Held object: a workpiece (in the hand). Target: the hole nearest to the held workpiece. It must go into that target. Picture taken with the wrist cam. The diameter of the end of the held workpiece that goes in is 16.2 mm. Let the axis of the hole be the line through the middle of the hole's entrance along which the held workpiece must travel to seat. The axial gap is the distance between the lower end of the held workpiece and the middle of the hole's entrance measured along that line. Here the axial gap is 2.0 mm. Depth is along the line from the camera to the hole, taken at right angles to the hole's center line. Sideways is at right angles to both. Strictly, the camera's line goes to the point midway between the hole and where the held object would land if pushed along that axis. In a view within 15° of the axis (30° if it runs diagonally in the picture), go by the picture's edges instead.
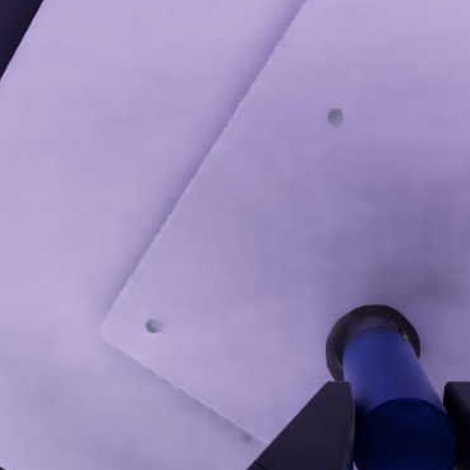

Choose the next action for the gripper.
Shift the workpiece 0.6 mm left and 1.5 mm to the near side. Then push it straight in.
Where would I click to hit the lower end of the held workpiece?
[378, 360]
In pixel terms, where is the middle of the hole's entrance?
[372, 352]
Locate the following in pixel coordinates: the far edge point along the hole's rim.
[385, 386]
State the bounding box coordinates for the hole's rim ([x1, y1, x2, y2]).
[335, 316, 410, 388]
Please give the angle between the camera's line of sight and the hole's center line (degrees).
16
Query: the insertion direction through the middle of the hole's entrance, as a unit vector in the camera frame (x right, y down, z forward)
[0.01, -0.23, 0.97]
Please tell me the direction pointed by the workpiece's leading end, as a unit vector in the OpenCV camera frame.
[0.03, -0.23, 0.97]
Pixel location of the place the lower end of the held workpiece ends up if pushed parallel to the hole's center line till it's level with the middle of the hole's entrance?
[377, 357]
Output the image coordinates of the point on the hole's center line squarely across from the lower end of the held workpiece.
[373, 354]
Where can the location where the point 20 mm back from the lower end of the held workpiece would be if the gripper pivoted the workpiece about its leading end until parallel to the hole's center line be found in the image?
[388, 387]
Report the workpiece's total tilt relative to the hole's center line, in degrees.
1
